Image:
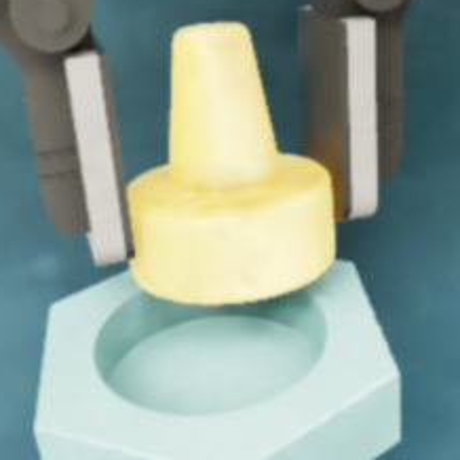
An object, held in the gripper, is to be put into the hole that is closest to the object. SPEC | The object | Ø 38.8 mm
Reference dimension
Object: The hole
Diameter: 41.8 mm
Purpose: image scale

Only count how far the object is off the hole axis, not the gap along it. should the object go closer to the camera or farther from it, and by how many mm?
closer to the camera, 14.0 mm
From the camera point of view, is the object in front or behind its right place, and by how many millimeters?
Behind, 14.0 mm
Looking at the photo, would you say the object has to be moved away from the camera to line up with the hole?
No
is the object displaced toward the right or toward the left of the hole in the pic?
toward the right
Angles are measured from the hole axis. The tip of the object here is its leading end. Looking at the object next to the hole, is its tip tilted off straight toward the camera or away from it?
Its tip is tilted off toward the camera.
